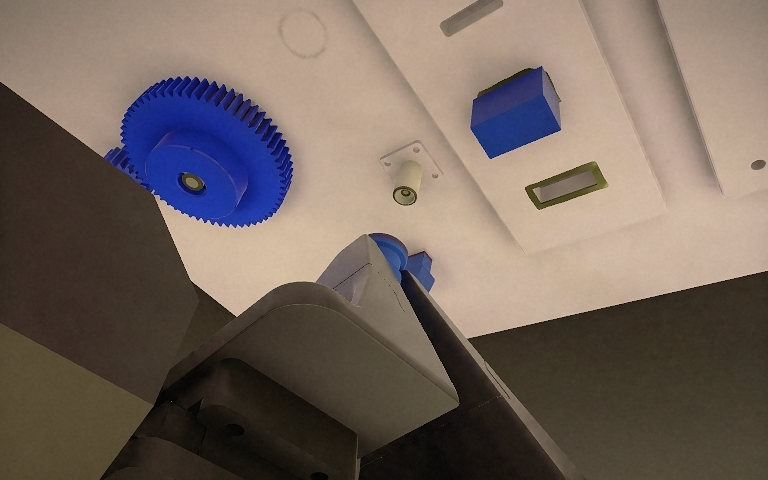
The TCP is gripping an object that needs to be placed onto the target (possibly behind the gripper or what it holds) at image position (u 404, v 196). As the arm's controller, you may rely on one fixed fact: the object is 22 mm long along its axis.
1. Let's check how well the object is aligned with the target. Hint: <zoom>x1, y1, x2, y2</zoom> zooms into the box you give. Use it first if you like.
<zoom>310, 90, 490, 270</zoom>
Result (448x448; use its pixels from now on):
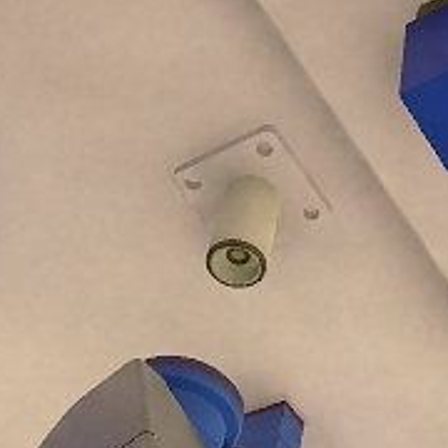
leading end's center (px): (183, 396)
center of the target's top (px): (235, 266)
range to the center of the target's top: 17.4 cm
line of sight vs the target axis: 41.6 deg
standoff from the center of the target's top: 31.8 mm
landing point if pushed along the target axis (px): (227, 222)
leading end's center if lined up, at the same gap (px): (194, 440)

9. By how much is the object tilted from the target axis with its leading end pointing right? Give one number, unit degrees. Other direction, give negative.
0.8

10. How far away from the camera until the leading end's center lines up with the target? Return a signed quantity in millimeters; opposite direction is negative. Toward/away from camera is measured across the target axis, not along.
7.0

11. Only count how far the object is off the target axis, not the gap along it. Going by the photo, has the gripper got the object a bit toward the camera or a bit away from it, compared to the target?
A bit toward the camera, 7.0 mm.

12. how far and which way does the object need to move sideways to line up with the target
2.5 mm right

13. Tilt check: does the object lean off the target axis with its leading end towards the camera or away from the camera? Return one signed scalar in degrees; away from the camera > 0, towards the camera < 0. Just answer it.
-0.1
